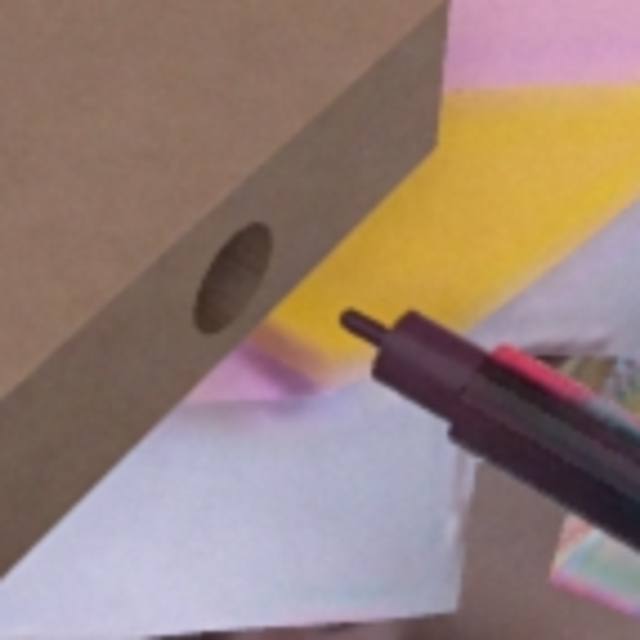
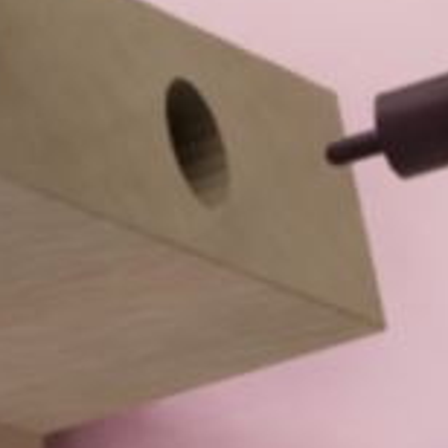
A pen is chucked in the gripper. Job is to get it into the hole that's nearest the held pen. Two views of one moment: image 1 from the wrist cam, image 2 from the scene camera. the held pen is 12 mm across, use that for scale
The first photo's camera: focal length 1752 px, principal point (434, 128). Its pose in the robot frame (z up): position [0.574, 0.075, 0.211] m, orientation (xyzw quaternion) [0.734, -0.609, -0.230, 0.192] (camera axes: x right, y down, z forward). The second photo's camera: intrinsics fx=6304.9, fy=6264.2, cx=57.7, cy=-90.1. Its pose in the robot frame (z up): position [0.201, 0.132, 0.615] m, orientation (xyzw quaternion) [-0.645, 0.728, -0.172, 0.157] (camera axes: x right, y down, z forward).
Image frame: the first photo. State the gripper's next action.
Shift the pen 2 mm toward the bottom of the picture and 6 mm to the near side. Then slide it straight in.
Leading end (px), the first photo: (341, 314)
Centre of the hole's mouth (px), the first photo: (233, 278)
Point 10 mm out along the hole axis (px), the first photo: (309, 321)
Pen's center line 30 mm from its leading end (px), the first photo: (578, 449)
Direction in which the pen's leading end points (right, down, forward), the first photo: [-0.83, -0.43, 0.36]
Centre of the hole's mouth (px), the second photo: (198, 145)
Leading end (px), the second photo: (325, 157)
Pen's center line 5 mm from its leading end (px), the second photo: (373, 142)
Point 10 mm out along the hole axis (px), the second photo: (292, 115)
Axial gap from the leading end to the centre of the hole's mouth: 10 mm
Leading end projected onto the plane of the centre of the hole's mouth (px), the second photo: (227, 188)
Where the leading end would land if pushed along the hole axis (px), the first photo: (263, 271)
